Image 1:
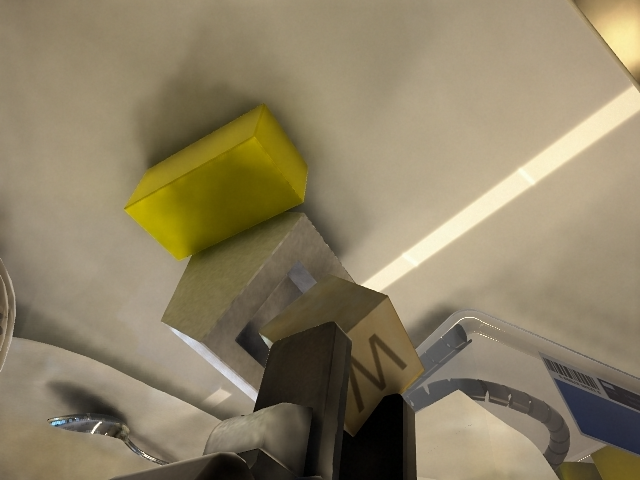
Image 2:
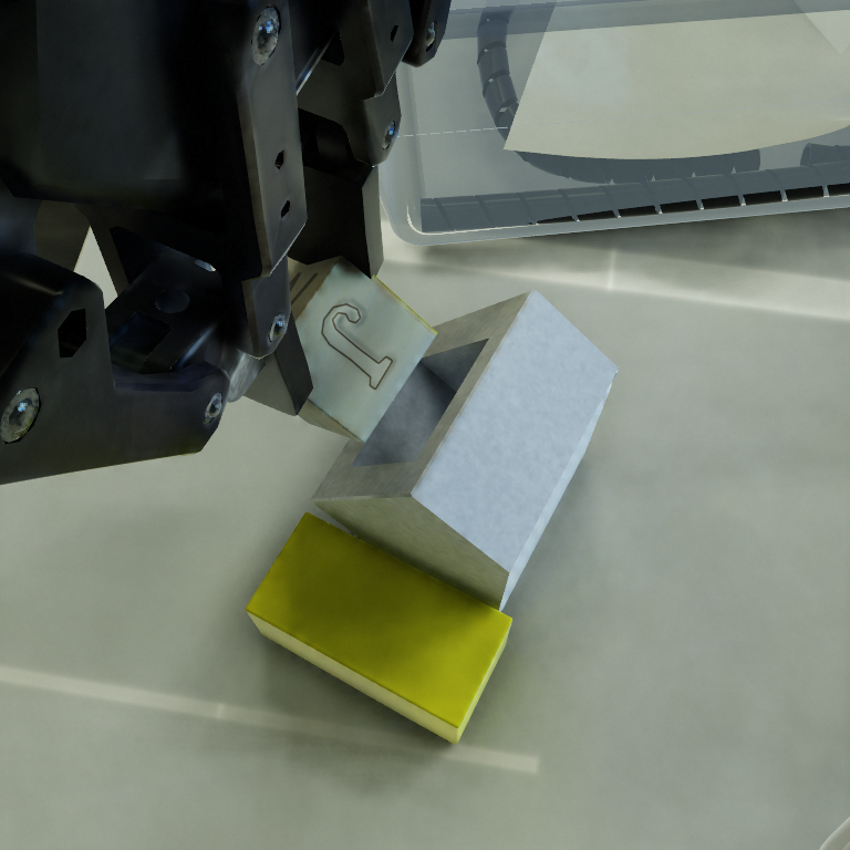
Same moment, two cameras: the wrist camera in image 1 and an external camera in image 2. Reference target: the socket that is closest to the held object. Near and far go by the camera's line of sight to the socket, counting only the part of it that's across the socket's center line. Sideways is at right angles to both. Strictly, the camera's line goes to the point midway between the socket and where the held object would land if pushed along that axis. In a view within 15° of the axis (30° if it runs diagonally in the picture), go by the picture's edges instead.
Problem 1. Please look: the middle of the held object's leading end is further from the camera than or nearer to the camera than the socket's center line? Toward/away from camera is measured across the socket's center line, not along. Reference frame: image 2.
Nearer
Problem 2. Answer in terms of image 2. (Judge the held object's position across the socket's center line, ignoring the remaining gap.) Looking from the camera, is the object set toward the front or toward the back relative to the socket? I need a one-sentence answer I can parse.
It is set toward the front.
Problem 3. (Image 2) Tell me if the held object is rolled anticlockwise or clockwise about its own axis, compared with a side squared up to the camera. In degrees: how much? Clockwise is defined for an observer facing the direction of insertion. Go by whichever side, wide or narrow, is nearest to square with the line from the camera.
14 degrees anticlockwise
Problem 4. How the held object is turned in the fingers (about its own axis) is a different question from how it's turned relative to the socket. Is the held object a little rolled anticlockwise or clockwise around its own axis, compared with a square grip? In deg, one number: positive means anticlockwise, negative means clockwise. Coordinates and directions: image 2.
-10
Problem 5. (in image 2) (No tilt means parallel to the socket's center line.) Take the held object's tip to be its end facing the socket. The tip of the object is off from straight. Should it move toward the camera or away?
toward
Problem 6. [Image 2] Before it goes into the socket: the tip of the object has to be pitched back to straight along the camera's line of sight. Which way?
Toward the lens
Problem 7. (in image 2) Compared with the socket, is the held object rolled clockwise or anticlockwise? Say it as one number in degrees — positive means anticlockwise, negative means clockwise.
-9
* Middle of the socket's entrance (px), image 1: (296, 328)
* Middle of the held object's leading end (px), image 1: (314, 334)
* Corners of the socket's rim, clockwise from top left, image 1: (297, 258), (346, 319), (294, 396), (234, 340)
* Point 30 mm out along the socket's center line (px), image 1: (357, 351)
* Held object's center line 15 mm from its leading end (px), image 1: (340, 351)
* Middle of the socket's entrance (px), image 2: (416, 405)
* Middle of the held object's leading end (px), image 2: (371, 380)
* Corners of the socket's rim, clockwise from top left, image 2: (418, 359), (490, 336), (415, 460), (348, 468)
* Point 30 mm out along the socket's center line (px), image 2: (321, 326)
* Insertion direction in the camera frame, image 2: [0.72, 0.60, 0.35]
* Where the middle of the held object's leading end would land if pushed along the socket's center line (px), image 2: (412, 414)
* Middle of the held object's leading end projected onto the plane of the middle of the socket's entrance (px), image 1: (290, 325)
